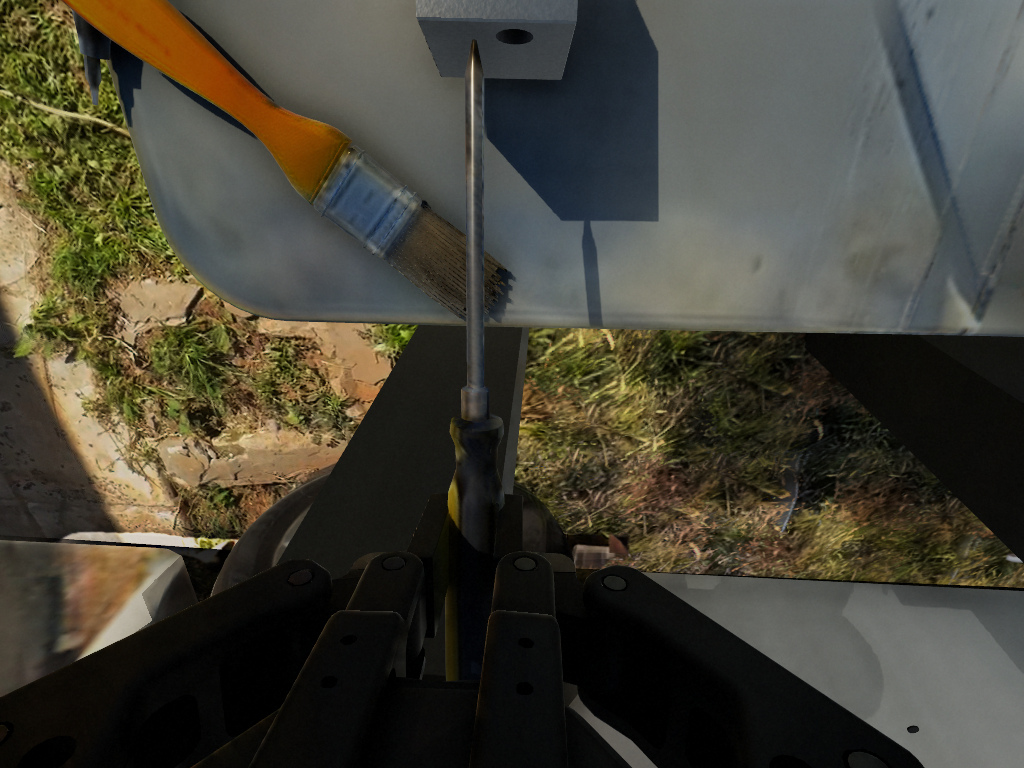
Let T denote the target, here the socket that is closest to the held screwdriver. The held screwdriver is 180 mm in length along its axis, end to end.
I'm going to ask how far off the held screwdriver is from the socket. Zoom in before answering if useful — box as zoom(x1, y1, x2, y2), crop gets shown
zoom(370, 0, 600, 230)
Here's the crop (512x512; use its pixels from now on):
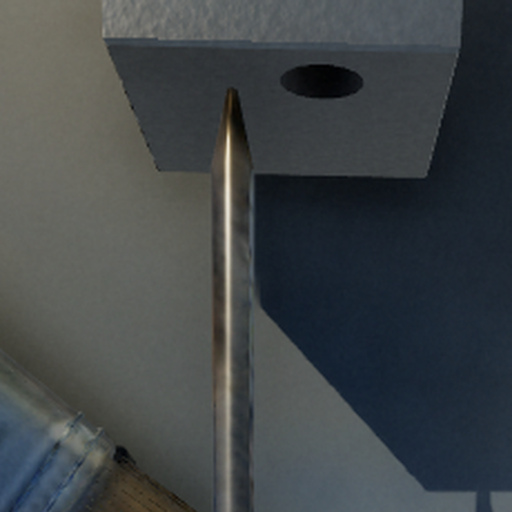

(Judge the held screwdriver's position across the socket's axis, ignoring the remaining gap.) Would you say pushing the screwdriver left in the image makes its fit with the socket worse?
Yes

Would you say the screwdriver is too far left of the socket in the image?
Yes

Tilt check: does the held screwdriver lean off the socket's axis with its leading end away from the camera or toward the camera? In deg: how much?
away, 1.4°

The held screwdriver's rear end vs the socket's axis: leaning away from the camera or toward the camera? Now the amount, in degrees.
toward, 1.4°

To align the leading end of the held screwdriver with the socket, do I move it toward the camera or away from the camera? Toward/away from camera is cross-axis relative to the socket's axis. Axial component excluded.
away

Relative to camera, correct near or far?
Far

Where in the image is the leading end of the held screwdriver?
(232, 89)

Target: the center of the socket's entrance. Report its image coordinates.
(321, 82)

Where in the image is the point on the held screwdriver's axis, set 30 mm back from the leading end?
(231, 388)

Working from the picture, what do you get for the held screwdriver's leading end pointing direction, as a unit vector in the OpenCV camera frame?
[0.02, -0.98, -0.21]

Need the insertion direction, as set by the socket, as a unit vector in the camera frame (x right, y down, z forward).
[0.02, -0.97, -0.23]

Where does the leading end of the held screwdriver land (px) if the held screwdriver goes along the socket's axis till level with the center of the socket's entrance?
(232, 68)

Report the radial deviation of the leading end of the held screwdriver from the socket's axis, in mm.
10.0 mm
